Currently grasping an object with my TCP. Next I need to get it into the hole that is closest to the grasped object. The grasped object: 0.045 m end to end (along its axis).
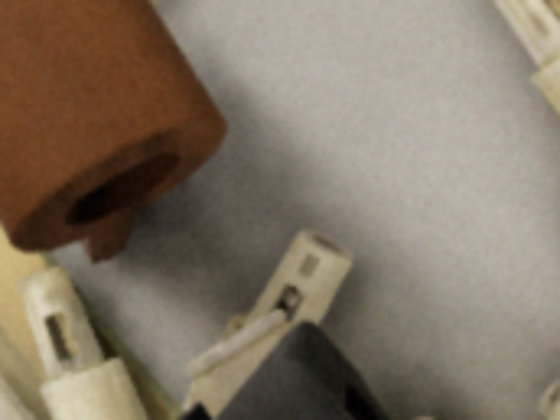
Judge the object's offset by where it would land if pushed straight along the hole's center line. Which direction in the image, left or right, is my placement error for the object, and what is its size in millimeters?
Right, 2.4 mm
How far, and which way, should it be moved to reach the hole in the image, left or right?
2.4 mm left
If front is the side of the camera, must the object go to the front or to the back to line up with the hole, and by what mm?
To the front, 3.4 mm.
